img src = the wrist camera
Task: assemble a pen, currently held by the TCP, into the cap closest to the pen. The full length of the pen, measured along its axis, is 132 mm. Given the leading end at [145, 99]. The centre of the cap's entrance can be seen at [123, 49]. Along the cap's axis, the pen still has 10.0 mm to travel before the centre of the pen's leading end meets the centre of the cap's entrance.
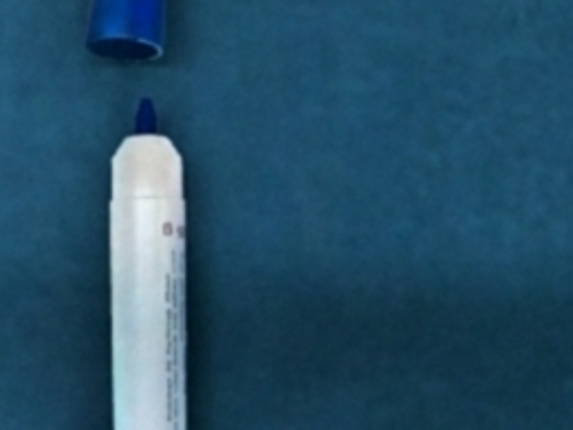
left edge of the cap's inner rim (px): [88, 47]
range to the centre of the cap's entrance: 15.0 cm
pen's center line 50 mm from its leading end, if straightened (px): [124, 355]
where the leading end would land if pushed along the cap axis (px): [150, 50]
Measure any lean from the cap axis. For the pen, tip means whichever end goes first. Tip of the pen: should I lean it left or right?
Right.
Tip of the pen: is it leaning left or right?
Left.
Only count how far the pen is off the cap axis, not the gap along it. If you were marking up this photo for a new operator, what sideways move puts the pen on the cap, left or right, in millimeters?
Left, 5.1 mm
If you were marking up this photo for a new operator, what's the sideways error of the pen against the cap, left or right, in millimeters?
Right, 5.1 mm
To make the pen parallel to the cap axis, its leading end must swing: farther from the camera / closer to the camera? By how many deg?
farther, 1°
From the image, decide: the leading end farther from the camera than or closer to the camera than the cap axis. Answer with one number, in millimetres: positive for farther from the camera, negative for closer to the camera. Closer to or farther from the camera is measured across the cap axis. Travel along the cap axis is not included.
-0.7
